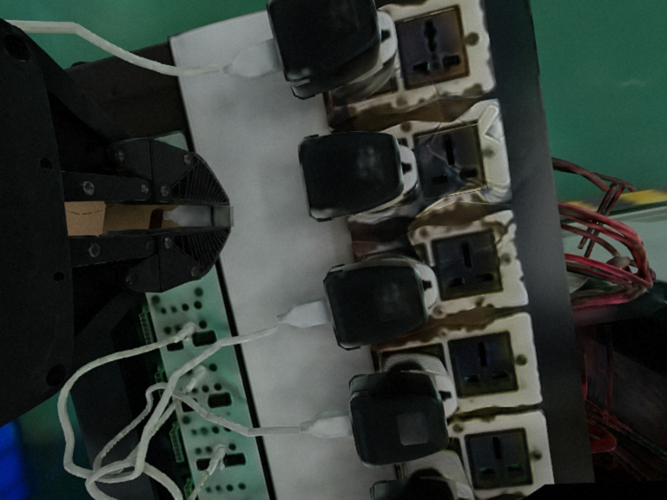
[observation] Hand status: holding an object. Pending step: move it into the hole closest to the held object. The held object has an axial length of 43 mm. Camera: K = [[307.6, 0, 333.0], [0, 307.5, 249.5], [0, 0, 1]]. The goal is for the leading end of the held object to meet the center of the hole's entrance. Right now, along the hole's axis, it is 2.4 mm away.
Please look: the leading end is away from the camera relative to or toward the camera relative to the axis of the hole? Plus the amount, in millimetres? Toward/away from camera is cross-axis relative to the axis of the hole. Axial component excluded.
3.1 mm away
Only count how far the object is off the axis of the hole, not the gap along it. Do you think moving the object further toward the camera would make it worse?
No
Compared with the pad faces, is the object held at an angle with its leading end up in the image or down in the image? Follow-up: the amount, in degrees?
1° up
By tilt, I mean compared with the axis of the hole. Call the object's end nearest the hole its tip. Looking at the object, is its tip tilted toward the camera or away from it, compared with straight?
away
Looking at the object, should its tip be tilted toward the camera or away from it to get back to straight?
toward
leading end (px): (165, 215)
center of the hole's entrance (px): (155, 225)
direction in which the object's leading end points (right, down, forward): [-0.99, -0.03, 0.12]
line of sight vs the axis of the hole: 59°
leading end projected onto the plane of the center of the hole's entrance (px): (161, 214)
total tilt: 14°
